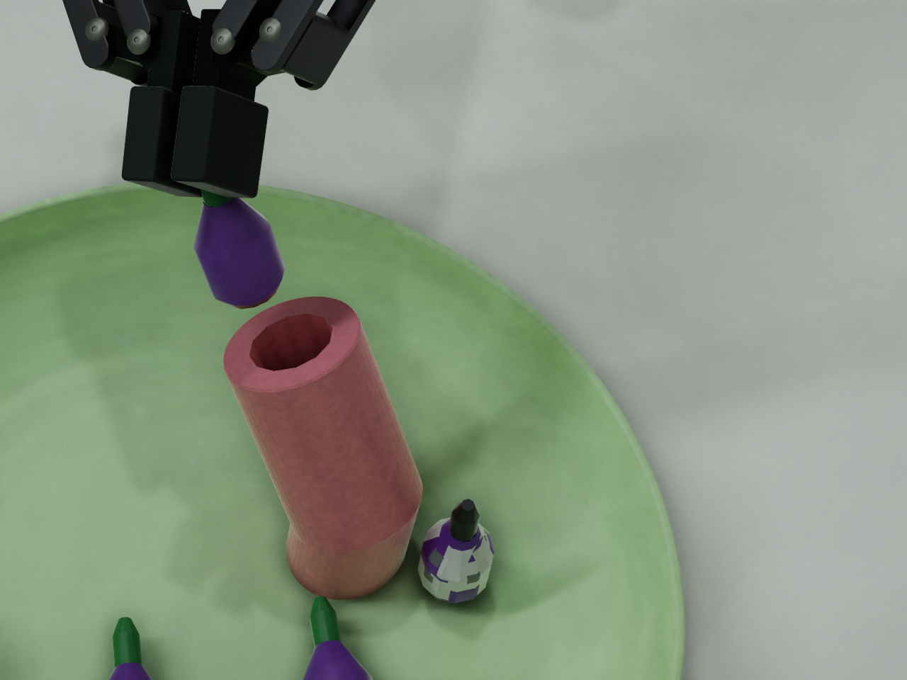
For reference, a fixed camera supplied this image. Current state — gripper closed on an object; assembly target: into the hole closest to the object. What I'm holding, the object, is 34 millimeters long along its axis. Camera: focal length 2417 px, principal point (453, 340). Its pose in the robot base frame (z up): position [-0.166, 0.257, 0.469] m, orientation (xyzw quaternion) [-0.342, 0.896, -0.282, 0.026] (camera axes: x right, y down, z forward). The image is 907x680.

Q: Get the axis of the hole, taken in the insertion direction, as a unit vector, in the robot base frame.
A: [-0.51, 0.00, -0.86]
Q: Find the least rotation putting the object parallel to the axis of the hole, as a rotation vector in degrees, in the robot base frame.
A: [-2, 1, 1]
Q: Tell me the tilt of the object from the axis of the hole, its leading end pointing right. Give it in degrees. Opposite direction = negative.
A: -2
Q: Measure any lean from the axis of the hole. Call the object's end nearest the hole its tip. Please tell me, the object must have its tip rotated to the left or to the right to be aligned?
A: To the right.
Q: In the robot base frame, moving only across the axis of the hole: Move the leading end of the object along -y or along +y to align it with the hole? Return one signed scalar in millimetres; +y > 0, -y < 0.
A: -2
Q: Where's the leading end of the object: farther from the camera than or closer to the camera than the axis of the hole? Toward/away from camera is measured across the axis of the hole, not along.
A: farther
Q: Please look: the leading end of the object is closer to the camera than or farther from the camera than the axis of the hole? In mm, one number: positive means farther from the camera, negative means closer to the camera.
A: 2
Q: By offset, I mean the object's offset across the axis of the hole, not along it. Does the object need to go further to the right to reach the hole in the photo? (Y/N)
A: Y
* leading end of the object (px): (252, 292)
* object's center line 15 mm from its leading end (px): (230, 231)
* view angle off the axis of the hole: 55 degrees
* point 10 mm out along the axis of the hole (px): (275, 303)
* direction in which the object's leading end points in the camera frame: [0.24, 0.77, 0.59]
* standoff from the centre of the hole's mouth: 13 mm
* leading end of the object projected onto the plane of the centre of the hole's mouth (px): (272, 342)
